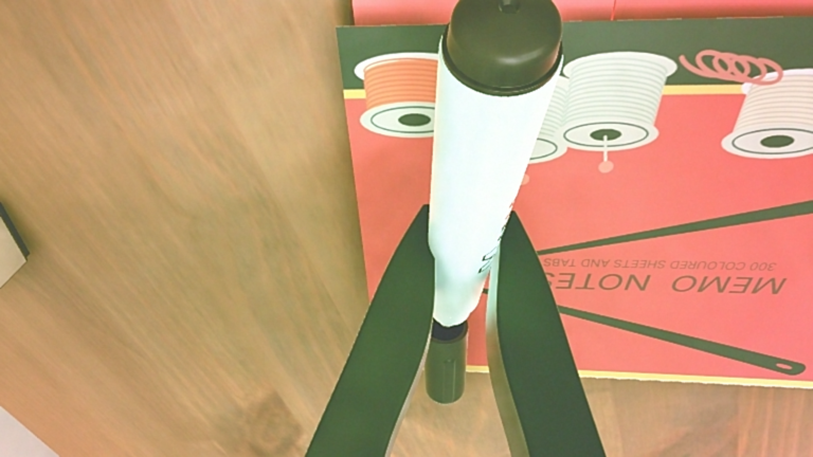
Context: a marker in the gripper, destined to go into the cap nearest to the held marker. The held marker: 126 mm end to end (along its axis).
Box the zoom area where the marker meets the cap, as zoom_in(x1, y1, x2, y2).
zoom_in(390, 230, 530, 370)
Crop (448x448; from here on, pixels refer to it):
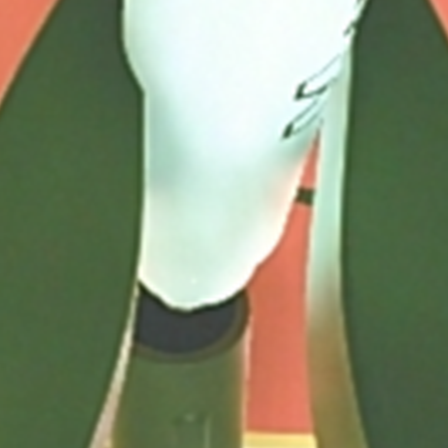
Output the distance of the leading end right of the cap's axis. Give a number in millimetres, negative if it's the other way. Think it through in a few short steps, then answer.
Leading end at [181, 294], cap at [176, 305]
Gap along the axis ≈ 3.9 mm
Pushed straight in, it lands at [181, 320]
Its miss has a component of 5.3 px right
Scale that way ≈ 9.99 px/mm
Offset = 5.3 / 9.99 = 0.5 mm
=> 0.5
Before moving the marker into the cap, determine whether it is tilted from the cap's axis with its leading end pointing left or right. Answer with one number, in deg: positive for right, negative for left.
-3
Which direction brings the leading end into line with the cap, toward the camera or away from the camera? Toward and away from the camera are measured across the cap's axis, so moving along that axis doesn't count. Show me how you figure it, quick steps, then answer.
Leading end at [181, 294], cap at [176, 305]
Gap along the axis ≈ 3.9 mm
Pushed straight in, it lands at [181, 320]
Its miss has a component of 14.5 px toward the camera
Scale that way ≈ 7.74 px/mm
Offset = 14.5 / 7.74 = 1.9 mm
=> Away
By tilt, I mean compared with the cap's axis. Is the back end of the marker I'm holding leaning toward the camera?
Yes.
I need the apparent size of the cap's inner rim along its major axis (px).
121
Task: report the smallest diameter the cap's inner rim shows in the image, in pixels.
93
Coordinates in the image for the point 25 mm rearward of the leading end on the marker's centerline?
[197, 214]
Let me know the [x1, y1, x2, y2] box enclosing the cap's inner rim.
[115, 260, 235, 353]
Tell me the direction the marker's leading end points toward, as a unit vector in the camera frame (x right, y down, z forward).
[0.01, 0.43, 0.90]
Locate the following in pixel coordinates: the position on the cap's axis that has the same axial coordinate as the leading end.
[176, 279]
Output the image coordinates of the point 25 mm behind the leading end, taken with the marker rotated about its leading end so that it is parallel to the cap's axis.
[182, 110]
